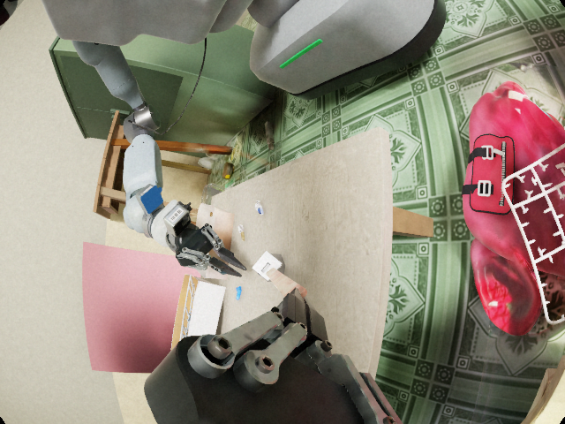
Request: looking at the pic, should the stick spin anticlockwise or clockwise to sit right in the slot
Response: anticlockwise

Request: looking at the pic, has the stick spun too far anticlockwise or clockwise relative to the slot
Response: clockwise

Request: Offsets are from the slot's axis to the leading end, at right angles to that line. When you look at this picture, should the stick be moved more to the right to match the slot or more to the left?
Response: left

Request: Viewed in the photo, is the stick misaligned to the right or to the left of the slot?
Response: Right

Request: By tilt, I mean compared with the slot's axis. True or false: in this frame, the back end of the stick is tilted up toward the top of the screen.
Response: False

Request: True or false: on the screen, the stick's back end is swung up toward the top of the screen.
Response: False

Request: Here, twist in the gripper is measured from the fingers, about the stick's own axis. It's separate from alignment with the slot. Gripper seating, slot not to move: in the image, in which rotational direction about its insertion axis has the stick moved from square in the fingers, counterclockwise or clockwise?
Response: Clockwise

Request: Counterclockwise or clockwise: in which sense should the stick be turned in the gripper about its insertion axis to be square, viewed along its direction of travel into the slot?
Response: Counterclockwise

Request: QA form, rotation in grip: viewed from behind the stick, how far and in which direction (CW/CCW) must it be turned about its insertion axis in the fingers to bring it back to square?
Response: 14.3° CCW

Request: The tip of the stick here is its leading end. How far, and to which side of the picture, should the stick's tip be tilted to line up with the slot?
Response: 5.6° to the right

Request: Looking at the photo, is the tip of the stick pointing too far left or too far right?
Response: It's pointing too far left.

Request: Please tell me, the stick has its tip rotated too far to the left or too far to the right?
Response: Too far to the left.

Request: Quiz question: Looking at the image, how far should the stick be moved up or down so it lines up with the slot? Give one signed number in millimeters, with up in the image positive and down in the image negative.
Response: +5.0 mm
